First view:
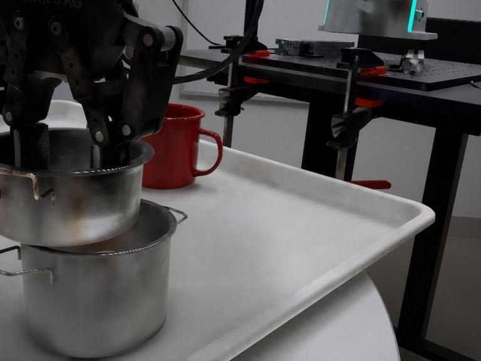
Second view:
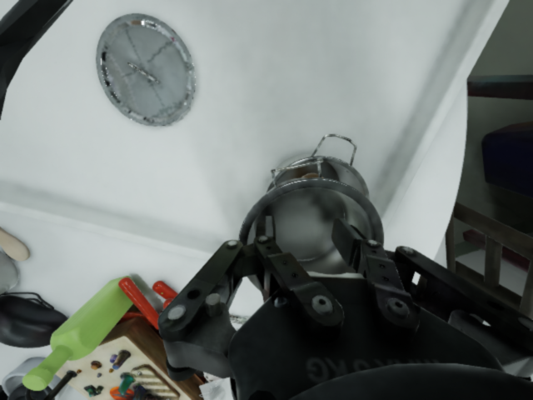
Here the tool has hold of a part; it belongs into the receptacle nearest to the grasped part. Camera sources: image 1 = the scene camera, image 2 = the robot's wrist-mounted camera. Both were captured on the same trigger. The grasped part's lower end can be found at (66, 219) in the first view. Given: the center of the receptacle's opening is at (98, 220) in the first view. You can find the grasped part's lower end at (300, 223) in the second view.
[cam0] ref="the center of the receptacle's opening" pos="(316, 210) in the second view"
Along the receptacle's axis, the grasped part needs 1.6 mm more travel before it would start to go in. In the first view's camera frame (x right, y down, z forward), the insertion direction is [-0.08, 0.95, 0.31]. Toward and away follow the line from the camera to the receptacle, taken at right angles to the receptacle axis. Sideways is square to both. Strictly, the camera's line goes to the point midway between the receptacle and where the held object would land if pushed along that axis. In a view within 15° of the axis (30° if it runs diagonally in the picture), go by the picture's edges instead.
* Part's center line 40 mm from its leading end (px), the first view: (65, 155)
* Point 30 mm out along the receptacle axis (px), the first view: (98, 173)
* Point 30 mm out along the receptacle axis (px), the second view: (325, 224)
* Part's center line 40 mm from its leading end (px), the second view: (308, 246)
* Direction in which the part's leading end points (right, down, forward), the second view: [0.01, -0.30, 0.95]
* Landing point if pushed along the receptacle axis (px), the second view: (299, 222)
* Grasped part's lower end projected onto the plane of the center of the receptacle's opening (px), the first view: (66, 221)
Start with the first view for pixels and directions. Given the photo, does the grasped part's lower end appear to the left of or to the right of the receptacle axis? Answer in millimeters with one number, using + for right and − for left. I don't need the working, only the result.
-19
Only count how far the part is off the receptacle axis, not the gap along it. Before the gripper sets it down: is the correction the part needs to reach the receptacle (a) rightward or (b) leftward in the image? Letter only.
a
